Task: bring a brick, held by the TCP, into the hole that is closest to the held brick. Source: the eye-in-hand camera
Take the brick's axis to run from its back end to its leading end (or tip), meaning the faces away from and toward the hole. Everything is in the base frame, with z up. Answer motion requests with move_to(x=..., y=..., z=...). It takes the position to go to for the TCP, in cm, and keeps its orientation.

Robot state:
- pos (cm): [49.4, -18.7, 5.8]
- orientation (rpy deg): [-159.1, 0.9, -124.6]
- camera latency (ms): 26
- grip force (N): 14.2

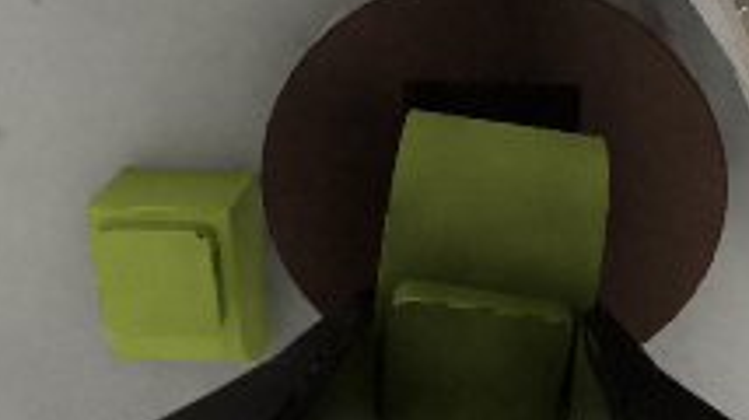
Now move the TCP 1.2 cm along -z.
move_to(x=49.4, y=-18.7, z=4.6)
